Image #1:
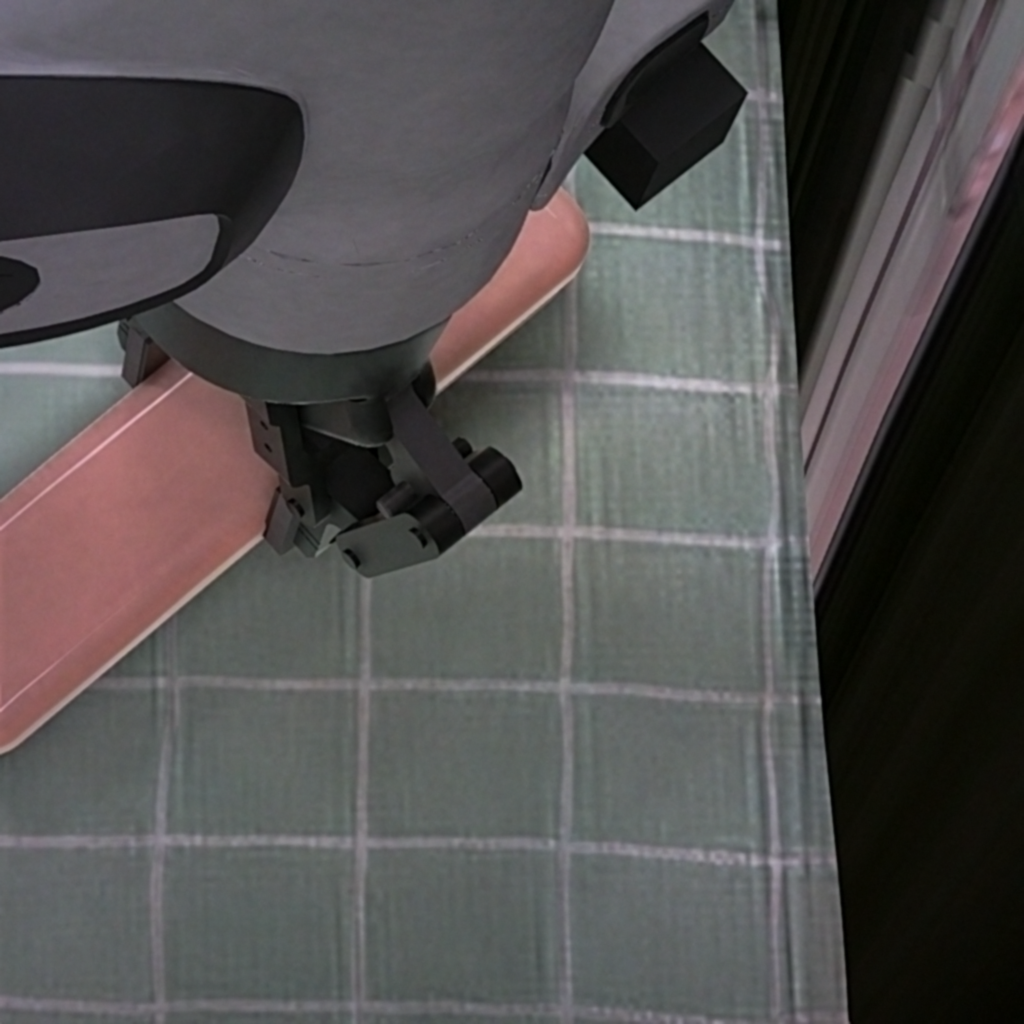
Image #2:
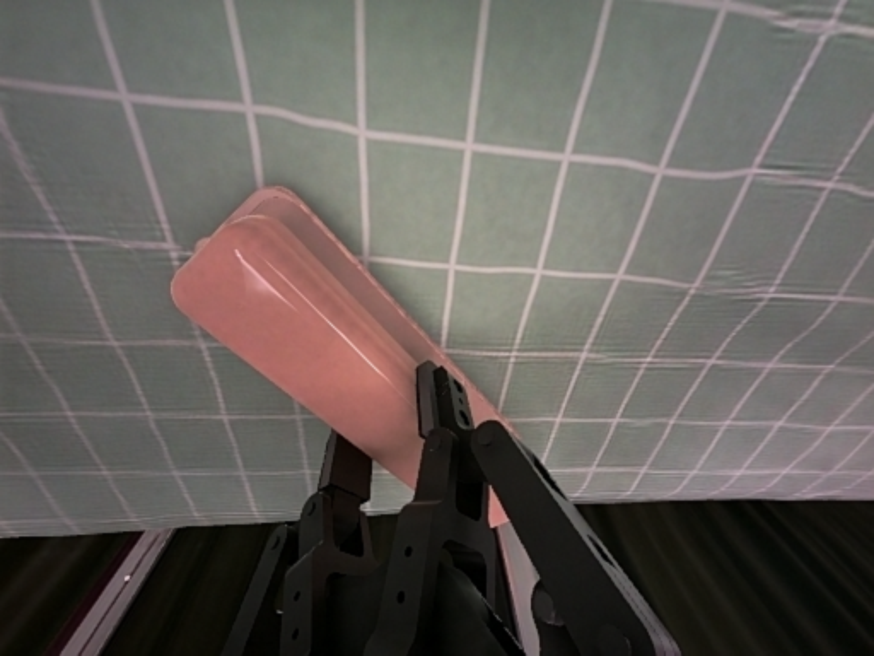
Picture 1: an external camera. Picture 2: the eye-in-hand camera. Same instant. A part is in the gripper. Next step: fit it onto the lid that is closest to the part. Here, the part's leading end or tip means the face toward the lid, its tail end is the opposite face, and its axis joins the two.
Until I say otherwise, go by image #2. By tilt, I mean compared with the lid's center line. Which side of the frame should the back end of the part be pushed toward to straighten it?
Right
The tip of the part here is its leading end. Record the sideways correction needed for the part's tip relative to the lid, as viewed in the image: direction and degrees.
Left, 4°
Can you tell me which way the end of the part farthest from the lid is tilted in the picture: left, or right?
Left
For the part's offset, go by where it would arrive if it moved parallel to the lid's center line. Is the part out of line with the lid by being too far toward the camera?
No
